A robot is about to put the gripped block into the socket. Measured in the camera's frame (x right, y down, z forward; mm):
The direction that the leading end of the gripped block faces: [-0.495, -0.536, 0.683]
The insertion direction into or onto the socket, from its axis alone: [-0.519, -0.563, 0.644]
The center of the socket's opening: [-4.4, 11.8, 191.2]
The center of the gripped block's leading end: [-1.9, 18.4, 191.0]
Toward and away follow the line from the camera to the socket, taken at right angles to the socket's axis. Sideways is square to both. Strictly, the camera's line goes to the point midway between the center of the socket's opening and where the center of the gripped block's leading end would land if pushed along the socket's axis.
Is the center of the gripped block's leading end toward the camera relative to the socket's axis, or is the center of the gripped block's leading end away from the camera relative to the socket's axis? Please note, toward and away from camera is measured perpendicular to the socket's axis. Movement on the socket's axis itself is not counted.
Away
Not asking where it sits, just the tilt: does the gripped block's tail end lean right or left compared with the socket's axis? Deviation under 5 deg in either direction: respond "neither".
neither
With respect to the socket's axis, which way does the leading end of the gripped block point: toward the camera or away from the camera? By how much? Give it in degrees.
3 deg away
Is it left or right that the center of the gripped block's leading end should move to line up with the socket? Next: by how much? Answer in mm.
2.2 mm right
